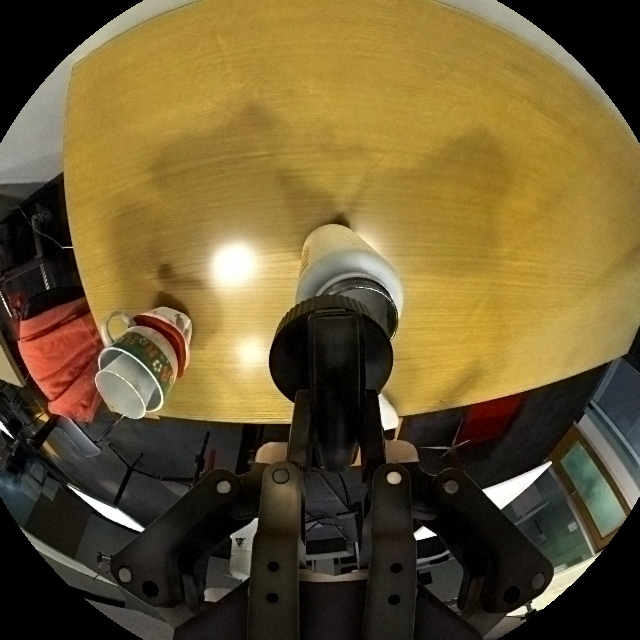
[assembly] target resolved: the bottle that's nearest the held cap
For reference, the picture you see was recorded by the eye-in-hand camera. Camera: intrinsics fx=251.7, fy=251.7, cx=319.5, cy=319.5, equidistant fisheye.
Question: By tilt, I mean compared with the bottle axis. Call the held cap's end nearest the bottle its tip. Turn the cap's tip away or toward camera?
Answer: toward

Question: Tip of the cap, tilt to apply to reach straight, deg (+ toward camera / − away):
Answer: 4°

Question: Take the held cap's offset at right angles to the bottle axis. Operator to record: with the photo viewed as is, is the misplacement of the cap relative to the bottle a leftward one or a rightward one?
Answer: Leftward

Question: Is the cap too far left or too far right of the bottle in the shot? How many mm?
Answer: Left, 20.8 mm
